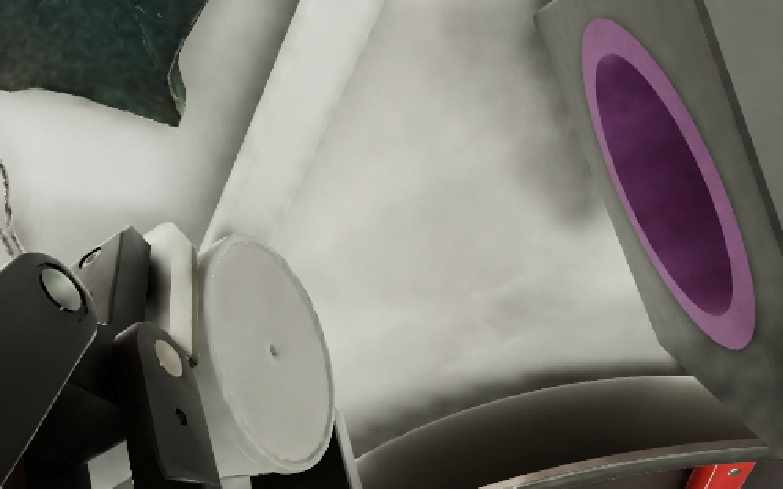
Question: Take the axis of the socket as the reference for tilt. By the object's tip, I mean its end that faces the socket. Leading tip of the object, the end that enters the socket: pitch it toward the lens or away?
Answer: Away

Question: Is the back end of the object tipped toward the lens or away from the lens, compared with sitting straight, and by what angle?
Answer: Away from the lens, 11°

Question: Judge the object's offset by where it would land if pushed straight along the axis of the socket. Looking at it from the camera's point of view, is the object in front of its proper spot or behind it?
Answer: front

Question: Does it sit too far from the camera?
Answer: No.

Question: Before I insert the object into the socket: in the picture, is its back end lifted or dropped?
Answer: Lifted

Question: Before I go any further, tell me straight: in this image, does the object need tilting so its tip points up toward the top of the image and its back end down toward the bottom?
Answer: Yes

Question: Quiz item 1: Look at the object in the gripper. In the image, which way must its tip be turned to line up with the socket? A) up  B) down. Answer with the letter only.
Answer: A
